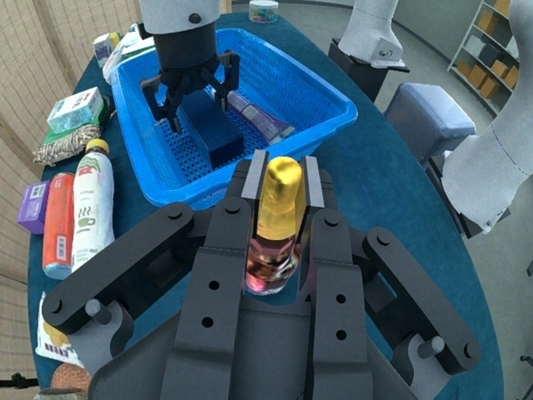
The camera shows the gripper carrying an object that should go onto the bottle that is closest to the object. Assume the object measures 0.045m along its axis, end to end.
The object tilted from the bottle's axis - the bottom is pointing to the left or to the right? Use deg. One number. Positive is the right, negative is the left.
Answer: -0.4
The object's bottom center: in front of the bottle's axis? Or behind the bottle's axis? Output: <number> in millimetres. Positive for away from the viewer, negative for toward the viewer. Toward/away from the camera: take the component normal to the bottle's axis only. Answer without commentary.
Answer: 5
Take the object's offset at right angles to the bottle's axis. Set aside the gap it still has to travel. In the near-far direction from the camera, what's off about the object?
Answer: It's too far from the camera.
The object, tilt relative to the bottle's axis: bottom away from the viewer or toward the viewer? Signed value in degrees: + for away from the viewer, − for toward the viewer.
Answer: 0.2
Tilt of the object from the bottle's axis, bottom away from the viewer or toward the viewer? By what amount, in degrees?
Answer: away, 0.2°
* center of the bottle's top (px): [272, 228]
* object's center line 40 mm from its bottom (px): [283, 175]
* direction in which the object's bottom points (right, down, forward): [-0.06, 0.48, 0.87]
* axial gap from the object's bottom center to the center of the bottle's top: 12 mm
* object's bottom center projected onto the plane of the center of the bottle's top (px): [273, 221]
